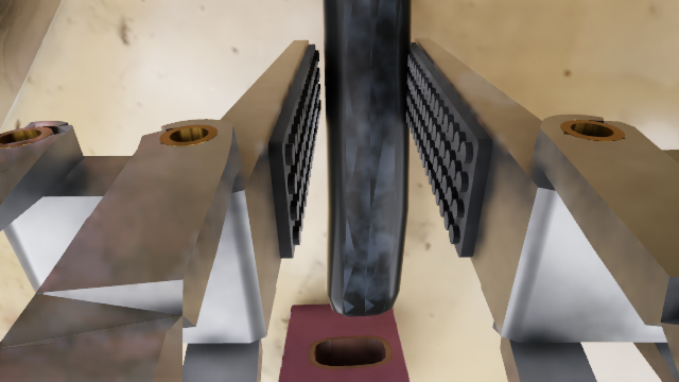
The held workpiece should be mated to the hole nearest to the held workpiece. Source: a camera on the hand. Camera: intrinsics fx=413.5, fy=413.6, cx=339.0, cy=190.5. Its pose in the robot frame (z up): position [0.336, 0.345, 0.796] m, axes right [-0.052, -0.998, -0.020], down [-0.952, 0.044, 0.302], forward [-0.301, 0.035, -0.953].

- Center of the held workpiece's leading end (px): [362, 309]
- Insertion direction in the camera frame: [0.02, 0.95, 0.30]
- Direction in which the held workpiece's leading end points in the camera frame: [0.01, 0.93, 0.38]
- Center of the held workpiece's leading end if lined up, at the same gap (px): [349, 304]
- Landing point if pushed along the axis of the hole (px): [362, 357]
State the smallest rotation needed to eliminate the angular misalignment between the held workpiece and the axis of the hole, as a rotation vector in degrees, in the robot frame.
[0, 5, 1]
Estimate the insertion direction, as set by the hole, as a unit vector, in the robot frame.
[-1.00, 0.03, 0.00]
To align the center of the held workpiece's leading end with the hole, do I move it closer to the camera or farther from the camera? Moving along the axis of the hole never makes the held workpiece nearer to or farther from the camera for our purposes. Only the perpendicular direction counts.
Farther
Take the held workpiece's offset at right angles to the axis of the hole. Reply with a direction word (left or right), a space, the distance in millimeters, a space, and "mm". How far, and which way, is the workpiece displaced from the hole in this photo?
right 4.7 mm
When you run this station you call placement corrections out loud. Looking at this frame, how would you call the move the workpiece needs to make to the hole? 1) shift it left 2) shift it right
1
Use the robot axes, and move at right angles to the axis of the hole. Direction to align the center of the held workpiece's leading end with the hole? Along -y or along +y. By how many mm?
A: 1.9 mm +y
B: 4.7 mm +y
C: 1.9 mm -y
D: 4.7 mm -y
B
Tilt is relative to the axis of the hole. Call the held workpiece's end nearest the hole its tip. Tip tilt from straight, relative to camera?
5° away from the camera.
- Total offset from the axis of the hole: 5.8 mm
